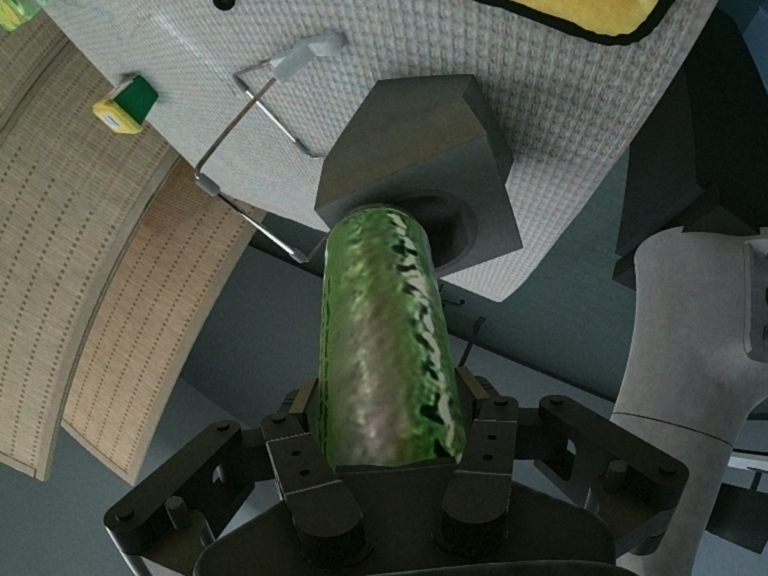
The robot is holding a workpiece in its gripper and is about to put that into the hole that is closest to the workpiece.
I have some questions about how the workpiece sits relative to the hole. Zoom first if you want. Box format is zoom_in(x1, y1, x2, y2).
zoom_in(180, 70, 580, 470)
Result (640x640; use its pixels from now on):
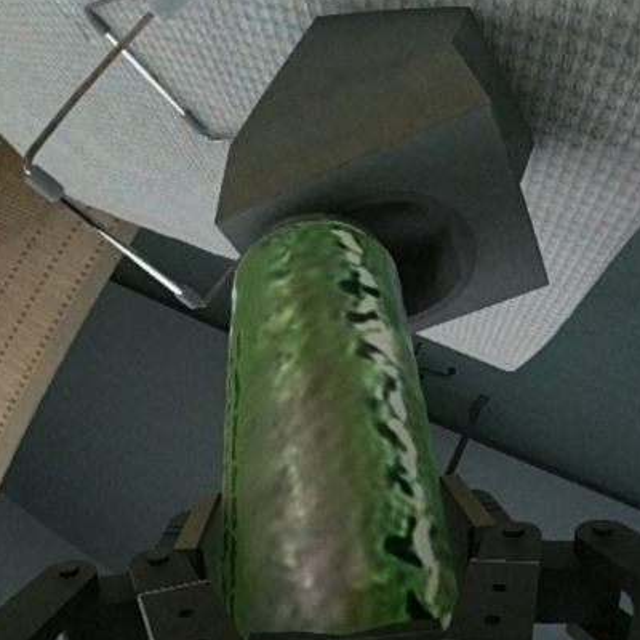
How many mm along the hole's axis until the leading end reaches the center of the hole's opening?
4 mm
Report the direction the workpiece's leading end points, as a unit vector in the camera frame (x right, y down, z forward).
[-0.06, -0.77, 0.64]
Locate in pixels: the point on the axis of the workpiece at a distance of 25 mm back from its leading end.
[318, 322]
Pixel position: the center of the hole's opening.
[387, 266]
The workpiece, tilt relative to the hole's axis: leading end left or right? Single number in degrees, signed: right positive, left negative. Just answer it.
-2
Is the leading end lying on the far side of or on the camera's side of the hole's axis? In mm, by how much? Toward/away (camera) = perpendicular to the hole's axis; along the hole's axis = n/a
5 mm to the camera's side
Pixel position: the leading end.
[314, 271]
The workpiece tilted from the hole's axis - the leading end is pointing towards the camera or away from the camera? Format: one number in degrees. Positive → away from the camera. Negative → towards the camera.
-1
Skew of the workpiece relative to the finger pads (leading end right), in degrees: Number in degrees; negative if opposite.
0
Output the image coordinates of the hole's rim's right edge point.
[465, 260]
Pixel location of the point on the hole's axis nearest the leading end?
[388, 273]
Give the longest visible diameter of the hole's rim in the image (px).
158
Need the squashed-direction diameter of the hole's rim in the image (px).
118
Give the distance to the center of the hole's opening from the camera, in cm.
20.8 cm
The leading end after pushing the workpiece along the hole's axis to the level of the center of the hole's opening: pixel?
[314, 264]
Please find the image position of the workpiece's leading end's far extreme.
[322, 319]
